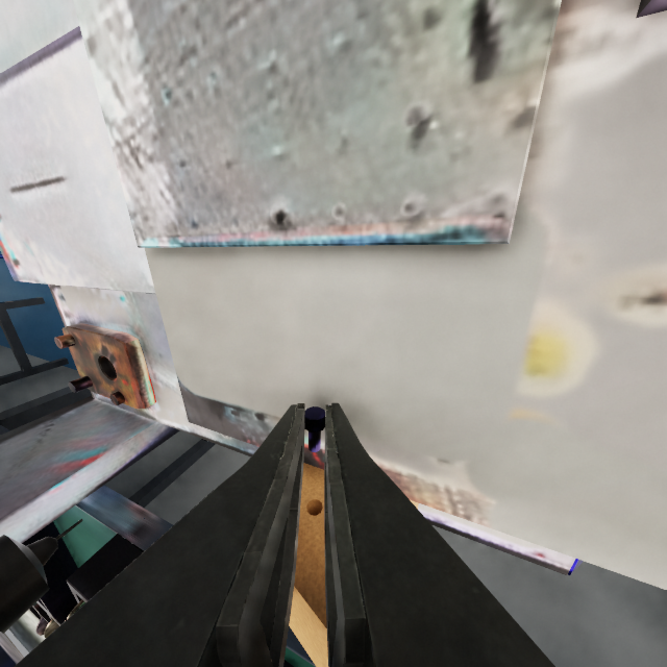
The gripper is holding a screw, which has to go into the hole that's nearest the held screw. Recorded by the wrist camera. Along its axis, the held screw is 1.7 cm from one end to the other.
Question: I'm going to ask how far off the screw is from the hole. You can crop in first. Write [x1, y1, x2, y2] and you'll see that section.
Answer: [230, 400, 390, 560]
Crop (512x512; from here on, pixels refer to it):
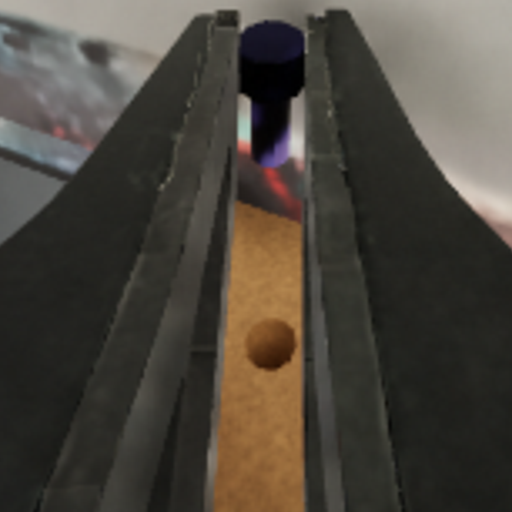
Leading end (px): (270,155)
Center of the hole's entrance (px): (270,343)
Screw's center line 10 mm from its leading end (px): (270,89)
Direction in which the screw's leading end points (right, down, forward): [-0.03, 0.95, 0.30]
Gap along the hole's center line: 28.4 mm
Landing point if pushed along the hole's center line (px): (271,316)
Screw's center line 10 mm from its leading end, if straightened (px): (270,91)
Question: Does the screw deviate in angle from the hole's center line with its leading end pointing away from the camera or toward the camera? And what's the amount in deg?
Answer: 2.6 degrees toward
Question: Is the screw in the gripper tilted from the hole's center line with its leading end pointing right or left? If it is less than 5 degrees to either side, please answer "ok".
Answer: ok
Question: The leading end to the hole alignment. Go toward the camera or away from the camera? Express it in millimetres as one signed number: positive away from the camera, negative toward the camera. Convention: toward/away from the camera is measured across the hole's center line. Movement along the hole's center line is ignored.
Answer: -3.7
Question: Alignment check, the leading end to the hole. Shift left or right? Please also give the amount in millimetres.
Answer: 0.1 mm left
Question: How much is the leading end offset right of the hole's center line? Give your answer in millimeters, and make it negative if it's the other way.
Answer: 0.1
